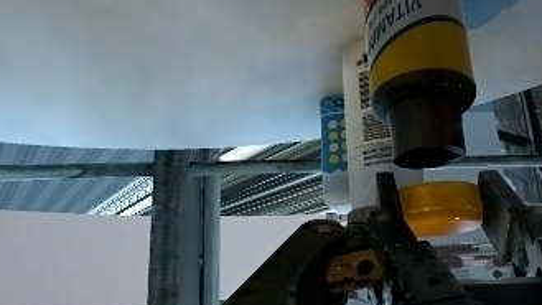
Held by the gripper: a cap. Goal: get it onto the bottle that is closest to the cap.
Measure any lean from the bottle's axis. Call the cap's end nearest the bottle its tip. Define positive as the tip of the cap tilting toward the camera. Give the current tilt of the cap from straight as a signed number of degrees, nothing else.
-2.5
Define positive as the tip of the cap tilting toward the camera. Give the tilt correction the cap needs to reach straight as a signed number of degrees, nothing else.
2.5
